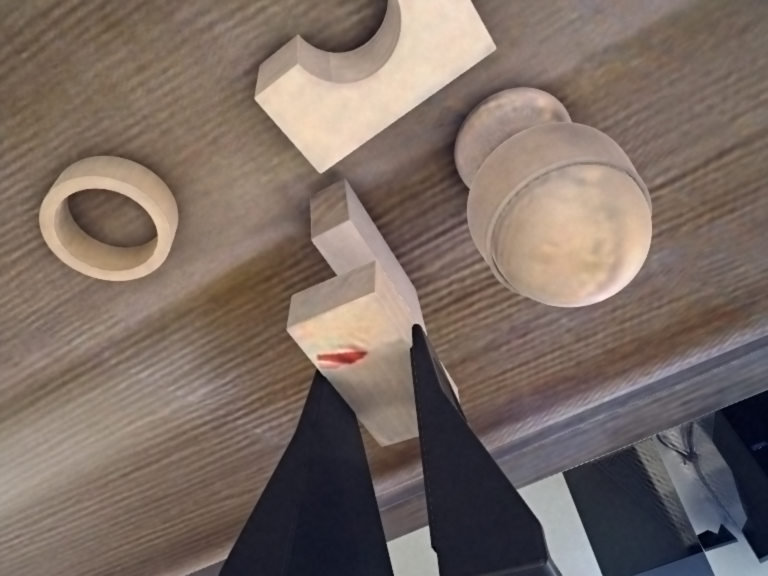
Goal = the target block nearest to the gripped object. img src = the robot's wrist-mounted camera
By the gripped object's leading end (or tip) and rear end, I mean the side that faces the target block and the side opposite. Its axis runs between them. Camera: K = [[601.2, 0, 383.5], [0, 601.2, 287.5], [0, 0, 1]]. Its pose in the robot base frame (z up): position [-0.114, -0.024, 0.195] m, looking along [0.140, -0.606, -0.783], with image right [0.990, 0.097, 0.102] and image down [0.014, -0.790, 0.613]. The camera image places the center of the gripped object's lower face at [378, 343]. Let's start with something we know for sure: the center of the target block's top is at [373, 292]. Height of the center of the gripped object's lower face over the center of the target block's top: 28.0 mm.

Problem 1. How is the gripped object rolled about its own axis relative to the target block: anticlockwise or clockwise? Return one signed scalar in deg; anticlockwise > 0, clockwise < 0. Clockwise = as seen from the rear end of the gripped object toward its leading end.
-1
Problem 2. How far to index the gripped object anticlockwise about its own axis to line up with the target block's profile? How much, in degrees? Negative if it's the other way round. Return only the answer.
1
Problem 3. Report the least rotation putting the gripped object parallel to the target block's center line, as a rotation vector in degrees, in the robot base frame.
[-3, 6, 0]
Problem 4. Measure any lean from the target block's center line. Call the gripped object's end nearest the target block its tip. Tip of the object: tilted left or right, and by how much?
Right by 6°
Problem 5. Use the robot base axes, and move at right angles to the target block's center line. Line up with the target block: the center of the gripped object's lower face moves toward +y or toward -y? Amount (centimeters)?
0.1 cm -y
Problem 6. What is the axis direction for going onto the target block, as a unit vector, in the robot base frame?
[0.00, 0.00, -1.00]
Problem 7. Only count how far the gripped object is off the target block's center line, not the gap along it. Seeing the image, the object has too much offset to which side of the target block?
The left
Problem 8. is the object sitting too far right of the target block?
no
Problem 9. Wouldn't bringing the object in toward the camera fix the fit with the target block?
No
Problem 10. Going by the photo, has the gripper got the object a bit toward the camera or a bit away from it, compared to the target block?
A bit toward the camera, 2 mm.
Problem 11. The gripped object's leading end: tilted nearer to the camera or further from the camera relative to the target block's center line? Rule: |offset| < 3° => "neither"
neither
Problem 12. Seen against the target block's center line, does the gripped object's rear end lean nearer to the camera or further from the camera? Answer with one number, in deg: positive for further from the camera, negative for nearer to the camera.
1
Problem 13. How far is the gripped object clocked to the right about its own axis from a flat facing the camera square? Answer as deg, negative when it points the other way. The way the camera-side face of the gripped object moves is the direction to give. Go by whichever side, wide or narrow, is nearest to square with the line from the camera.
-27
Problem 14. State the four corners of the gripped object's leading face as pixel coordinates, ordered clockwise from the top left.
[287, 293], [376, 258], [458, 387], [380, 411]
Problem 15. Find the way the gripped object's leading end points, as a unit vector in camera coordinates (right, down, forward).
[0.00, -0.64, 0.77]
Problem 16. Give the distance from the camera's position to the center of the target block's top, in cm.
21.1 cm
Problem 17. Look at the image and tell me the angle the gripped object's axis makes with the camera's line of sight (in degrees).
45
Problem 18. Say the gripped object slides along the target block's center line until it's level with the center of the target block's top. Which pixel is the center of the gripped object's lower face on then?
[371, 288]
